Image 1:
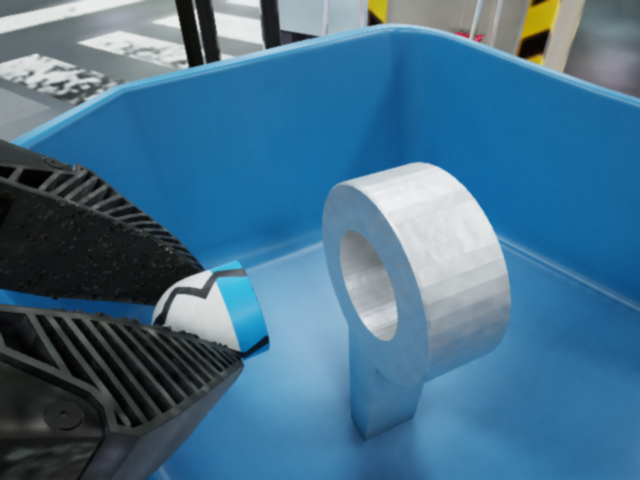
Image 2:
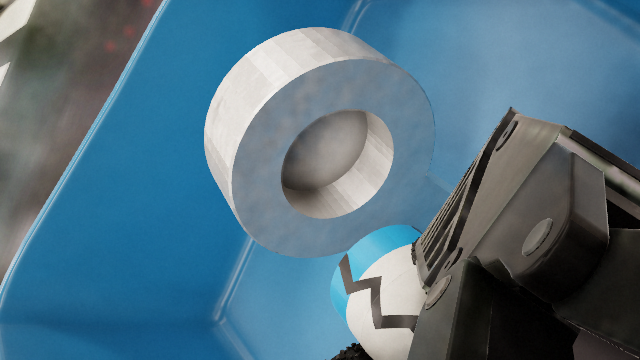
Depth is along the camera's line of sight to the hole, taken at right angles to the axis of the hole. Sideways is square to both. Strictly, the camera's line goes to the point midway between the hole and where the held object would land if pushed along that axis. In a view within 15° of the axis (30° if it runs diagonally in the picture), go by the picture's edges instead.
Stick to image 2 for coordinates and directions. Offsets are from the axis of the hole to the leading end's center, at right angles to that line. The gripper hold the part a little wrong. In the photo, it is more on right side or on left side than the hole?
Left side
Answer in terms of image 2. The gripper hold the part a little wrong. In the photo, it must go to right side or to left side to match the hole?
Right side
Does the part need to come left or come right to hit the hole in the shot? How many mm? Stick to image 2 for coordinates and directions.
Right, 9.1 mm
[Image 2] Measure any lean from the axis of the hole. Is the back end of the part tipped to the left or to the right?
right
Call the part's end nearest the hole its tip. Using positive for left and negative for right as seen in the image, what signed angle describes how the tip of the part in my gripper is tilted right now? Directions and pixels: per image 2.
2°
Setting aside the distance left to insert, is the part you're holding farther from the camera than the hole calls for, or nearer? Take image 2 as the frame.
Farther
